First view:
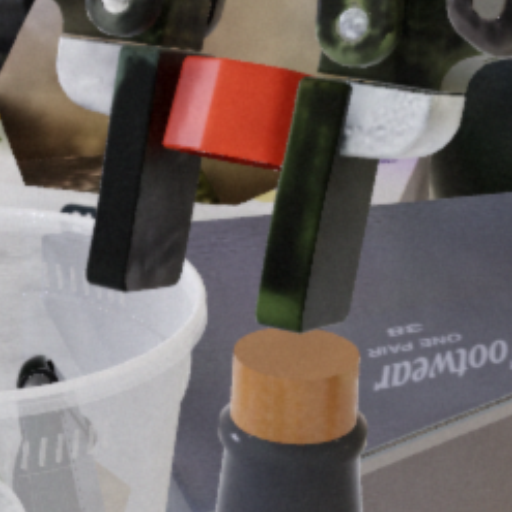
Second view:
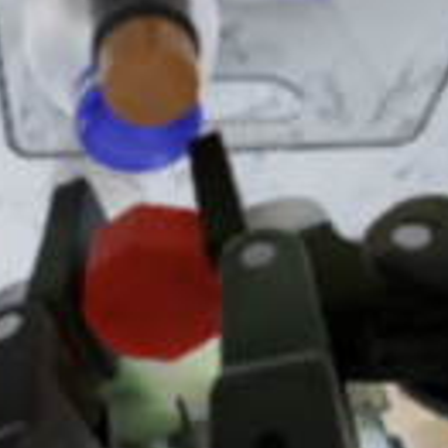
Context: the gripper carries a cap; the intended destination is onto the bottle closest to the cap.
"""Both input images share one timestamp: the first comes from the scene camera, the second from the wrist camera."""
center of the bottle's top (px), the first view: [296, 352]
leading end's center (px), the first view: [241, 161]
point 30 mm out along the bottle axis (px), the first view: [305, 177]
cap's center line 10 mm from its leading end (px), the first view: [254, 96]
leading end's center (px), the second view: [157, 261]
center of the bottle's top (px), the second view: [151, 89]
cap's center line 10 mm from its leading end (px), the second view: [156, 294]
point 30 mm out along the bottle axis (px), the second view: [170, 198]
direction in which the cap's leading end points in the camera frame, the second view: [0.01, -0.44, 0.90]
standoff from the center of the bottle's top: 34.6 mm
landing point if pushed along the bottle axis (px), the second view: [138, 133]
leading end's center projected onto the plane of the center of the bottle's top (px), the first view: [233, 366]
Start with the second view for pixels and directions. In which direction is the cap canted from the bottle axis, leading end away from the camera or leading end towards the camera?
away
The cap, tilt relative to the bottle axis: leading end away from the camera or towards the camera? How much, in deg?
away, 23.1°
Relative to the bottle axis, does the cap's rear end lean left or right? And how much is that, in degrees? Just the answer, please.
left, 5.1°
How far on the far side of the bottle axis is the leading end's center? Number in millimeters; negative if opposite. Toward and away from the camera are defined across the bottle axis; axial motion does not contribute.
11.1
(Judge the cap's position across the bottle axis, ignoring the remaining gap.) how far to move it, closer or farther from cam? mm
closer, 11.1 mm
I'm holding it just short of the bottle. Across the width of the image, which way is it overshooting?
To the left.
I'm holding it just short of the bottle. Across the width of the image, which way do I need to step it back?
To the right.
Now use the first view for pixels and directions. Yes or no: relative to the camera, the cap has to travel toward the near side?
No
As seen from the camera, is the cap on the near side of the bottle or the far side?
near
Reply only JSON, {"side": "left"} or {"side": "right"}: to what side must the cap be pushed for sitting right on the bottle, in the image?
{"side": "right"}
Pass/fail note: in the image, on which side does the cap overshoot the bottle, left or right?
Left
